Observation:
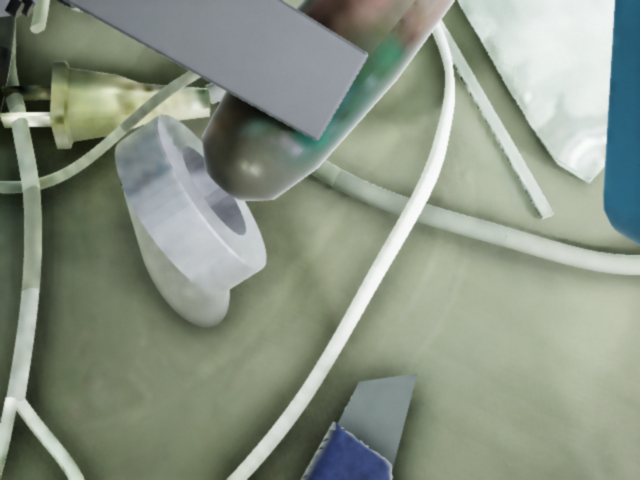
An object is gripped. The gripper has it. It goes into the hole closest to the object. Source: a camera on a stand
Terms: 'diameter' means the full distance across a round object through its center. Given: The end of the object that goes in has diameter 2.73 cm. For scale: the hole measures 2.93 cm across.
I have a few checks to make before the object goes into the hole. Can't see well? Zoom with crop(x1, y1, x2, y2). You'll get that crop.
crop(140, 0, 510, 370)
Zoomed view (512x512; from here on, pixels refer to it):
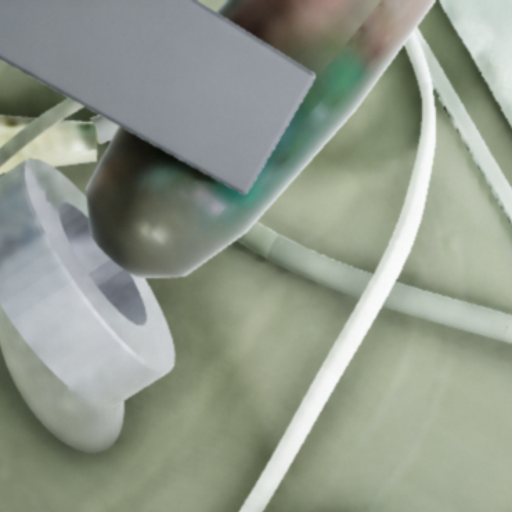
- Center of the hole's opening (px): (104, 263)
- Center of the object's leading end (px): (114, 257)
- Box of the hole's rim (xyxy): [58, 202, 146, 325]
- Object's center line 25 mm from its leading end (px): (196, 164)
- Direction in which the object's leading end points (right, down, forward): [-0.67, 0.71, 0.22]
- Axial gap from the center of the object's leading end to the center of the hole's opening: 2.7 mm
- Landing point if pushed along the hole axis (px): (103, 264)
